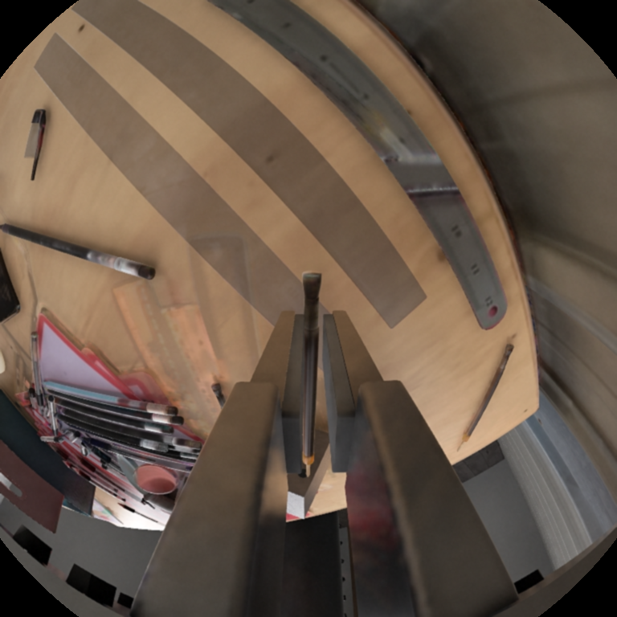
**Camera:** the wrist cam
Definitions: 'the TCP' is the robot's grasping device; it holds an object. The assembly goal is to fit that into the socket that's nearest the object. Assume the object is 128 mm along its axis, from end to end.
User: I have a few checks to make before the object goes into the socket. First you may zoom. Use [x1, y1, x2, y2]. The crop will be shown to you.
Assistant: [250, 430, 350, 530]
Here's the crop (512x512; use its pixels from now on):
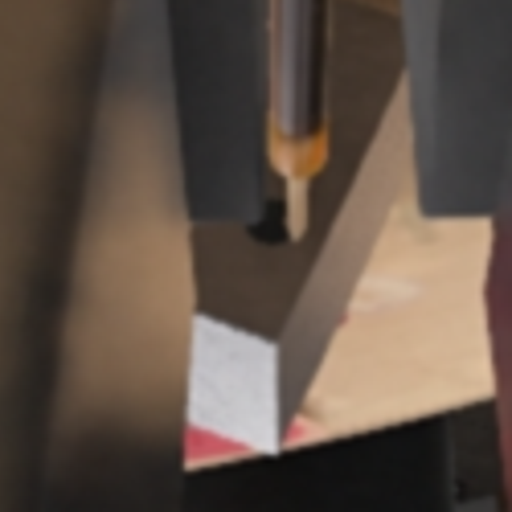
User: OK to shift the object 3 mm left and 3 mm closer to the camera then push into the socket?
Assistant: Not yet. That move goes the wrong way. Move the object 3 mm left and 3 mm farther from the camera. Then slide it straight in.
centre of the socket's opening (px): (271, 221)
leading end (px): (295, 237)
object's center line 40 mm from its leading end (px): (300, 64)
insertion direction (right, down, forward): [-0.01, 0.89, 0.46]
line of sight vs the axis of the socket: 27°
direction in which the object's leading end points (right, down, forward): [-0.01, 0.89, 0.46]
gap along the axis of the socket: 2 mm
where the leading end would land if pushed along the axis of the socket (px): (295, 243)
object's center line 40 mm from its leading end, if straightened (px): (300, 64)
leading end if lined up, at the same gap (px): (271, 215)
